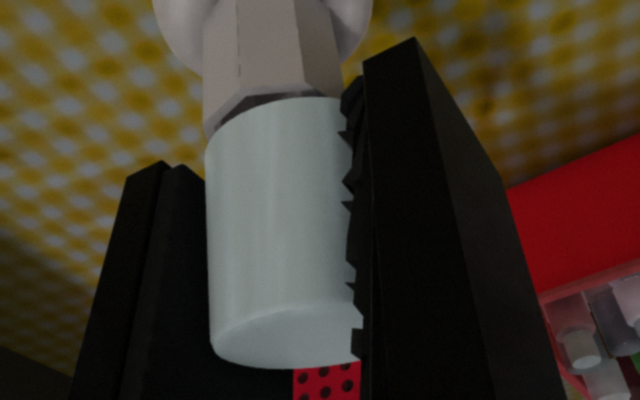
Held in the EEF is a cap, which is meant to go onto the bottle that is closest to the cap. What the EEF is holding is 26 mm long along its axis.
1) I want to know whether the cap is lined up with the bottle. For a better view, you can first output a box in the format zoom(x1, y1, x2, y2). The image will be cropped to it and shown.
zoom(30, 40, 390, 400)
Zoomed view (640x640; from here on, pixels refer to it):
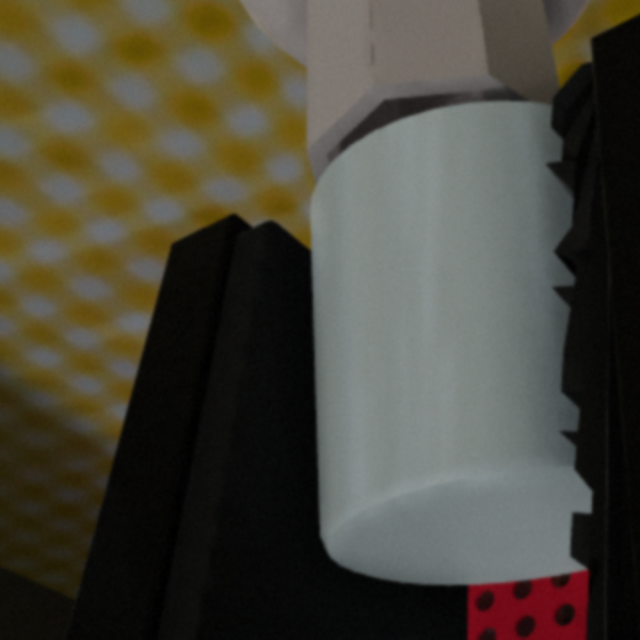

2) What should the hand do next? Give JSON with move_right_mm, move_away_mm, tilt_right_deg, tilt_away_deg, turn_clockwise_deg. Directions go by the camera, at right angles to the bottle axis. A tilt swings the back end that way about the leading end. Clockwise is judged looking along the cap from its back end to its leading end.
{"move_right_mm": -2.8, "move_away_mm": -1.8, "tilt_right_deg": 0, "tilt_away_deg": -8, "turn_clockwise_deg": 0}

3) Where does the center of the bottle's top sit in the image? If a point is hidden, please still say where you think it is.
[441, 173]

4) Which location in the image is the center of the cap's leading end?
[481, 203]

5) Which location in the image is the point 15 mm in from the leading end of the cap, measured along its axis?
[503, 383]

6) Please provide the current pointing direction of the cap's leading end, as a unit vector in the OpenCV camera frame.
[-0.12, -0.87, 0.48]

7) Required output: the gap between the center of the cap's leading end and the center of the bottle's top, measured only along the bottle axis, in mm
2

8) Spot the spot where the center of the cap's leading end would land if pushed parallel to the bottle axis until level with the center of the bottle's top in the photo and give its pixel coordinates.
[479, 185]
